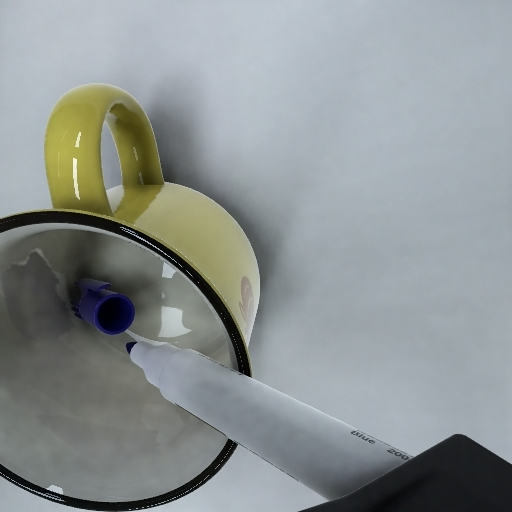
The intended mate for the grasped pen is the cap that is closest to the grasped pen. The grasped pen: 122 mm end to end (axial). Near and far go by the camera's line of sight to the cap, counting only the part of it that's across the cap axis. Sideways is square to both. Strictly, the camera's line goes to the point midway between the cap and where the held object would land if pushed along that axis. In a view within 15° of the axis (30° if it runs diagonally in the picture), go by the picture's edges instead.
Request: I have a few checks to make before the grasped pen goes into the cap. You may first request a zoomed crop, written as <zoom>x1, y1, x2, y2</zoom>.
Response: <zoom>40, 240, 210, 410</zoom>
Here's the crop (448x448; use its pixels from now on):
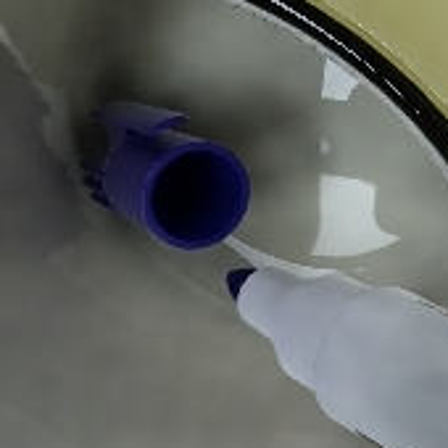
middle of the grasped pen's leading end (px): x=230, y=276
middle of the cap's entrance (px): x=197, y=195
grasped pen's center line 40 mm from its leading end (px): x=442, y=393
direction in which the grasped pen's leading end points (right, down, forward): [-0.73, -0.16, 0.66]
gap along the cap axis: 25.6 mm
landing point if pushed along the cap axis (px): x=169, y=240
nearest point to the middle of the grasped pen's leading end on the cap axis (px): x=262, y=225
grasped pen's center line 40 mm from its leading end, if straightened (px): x=372, y=361

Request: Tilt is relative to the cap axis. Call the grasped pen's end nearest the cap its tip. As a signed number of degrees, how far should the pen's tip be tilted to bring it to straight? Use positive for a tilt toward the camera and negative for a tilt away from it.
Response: -14.1°
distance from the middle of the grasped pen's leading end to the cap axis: 7.2 mm
